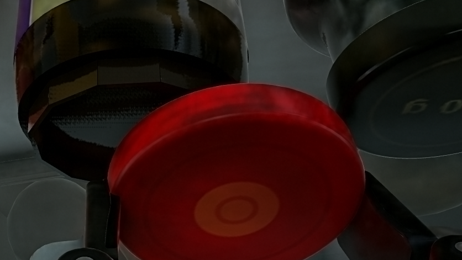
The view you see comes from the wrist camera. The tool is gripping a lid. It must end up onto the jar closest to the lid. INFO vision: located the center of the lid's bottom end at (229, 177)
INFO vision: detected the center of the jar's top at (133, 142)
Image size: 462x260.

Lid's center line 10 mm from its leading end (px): (235, 207)
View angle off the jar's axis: 60°
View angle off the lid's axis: 48°
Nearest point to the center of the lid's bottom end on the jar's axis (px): (134, 183)
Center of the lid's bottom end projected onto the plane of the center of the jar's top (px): (223, 137)
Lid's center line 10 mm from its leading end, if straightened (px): (233, 213)
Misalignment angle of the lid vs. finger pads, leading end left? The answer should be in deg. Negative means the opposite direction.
-2
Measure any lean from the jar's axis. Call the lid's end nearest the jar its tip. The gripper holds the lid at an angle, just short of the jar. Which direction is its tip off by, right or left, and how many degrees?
Left, 3 degrees
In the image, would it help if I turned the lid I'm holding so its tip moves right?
Yes
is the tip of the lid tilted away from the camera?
yes
